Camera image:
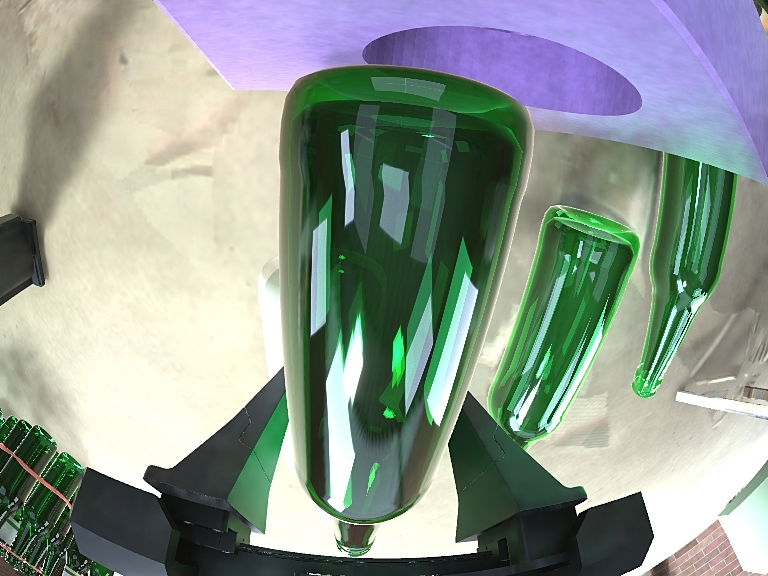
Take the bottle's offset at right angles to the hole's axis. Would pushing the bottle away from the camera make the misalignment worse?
Yes

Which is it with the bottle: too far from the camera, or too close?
Too far from the camera, 5.5 mm.

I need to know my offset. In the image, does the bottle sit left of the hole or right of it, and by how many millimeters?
Left of it, 22.2 mm
